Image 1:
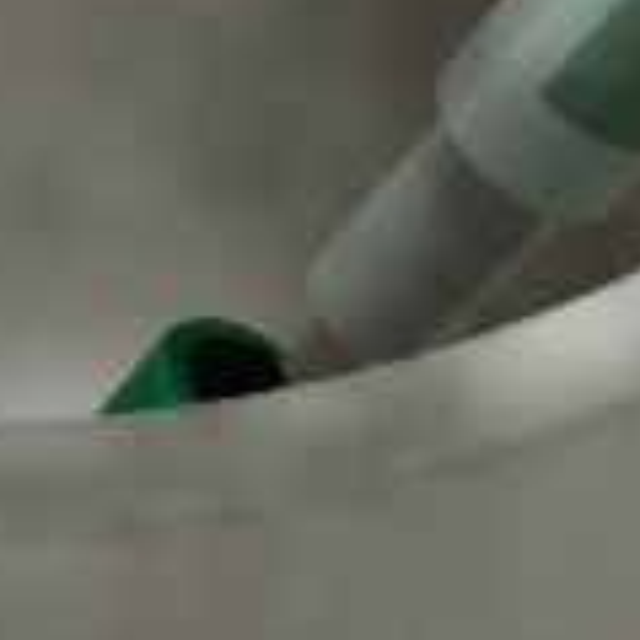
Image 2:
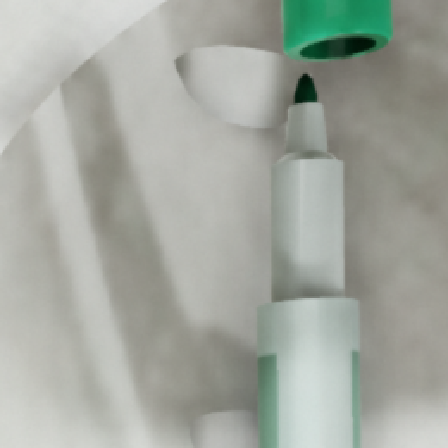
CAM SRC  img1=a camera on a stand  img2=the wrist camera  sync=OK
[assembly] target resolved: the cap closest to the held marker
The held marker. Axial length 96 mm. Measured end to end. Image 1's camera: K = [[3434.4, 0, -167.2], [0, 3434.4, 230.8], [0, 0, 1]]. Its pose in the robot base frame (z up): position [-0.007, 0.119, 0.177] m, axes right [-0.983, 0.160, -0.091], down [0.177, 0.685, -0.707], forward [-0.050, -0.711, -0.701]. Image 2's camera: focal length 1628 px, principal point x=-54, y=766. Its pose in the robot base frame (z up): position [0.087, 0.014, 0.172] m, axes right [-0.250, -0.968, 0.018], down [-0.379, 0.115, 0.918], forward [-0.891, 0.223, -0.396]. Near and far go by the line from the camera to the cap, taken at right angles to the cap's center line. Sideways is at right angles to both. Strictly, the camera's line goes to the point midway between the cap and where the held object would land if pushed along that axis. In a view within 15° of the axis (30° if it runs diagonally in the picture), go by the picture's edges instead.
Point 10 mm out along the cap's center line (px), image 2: x=340, y=157
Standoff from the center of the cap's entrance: 2 mm
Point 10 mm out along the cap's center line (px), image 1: x=356, y=267
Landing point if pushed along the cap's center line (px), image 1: x=253, y=438
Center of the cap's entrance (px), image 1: x=247, y=392
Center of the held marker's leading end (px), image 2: x=305, y=73
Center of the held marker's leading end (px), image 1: x=276, y=413
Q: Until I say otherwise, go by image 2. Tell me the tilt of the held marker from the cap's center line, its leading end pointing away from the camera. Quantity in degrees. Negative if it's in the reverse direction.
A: 0.7
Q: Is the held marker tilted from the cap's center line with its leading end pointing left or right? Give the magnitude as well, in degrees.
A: Right, 1.4°
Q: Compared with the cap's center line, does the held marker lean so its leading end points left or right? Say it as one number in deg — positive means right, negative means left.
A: 1.4
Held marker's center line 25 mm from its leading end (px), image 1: x=574, y=86
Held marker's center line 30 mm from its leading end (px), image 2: x=307, y=393
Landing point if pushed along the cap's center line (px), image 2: x=304, y=50
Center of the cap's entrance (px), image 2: x=337, y=47
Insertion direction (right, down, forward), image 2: [-0.07, -0.99, -0.16]
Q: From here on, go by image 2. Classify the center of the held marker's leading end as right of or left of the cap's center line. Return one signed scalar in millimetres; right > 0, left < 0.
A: -3
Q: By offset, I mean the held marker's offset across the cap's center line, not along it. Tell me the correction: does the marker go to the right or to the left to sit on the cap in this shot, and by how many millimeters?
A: To the right, 3 millimeters
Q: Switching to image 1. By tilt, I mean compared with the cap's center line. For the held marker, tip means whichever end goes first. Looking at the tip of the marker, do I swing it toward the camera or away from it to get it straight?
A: Toward
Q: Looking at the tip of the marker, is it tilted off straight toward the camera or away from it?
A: Away
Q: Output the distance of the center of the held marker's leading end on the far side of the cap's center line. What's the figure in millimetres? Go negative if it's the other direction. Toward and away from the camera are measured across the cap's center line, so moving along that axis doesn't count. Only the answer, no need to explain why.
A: -3
